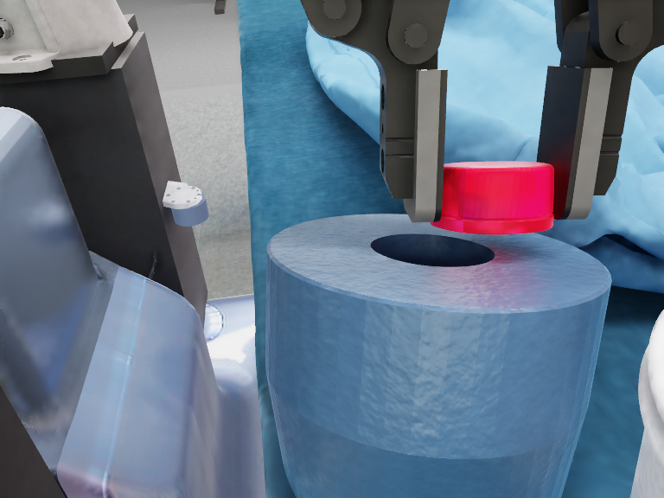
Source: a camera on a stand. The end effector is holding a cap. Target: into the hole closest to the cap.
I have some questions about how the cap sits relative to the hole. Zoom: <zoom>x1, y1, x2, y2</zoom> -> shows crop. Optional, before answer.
<zoom>304, 30, 664, 390</zoom>
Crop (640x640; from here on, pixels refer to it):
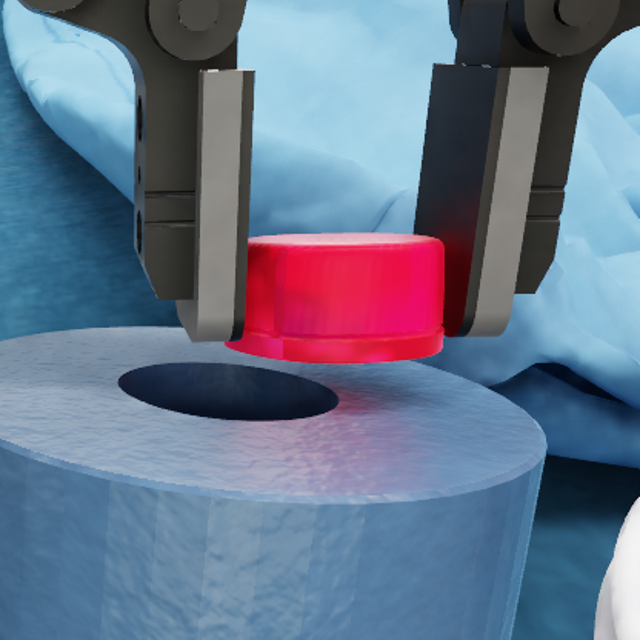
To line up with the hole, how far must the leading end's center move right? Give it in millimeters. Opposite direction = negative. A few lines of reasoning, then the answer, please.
Leading end at (330, 346), hole at (226, 388)
Gap along the axis ≈ 6.9 mm
Pushed straight in, it lands at (324, 390)
Its miss has a component of 97.5 px right
Scale that way ≈ 6.74 px/mm
Offset = 97.5 / 6.74 = 14.5 mm
So: -14.5
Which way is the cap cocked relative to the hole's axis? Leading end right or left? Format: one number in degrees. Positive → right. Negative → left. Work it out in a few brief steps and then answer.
Leading end at (330, 346)
10 mm back along its center line: (333, 280)
If it were straight, that would be at (338, 280)
The difference has a component of 5.0 px left
At about 6.97 px/mm, that's 5.0 / 6.97 = 0.7 mm
Its back end leans asin(0.7 / 10) = 4° that way, so its leading end points right
So: 4
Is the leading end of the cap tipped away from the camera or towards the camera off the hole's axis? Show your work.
If it were straight, the cap would be seen about 78° from end-on
It's seen about 81° from end-on
Its back end leans 81 - 78 = 3° away from the camera, so its leading end points towards the camera
So: towards
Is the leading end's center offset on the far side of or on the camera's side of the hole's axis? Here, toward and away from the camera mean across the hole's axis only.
far side
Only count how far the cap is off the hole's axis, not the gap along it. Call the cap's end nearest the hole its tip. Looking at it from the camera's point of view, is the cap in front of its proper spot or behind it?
behind
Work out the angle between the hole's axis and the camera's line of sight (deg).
75°
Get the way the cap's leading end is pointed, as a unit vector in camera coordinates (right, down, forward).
[0.01, 0.98, 0.20]
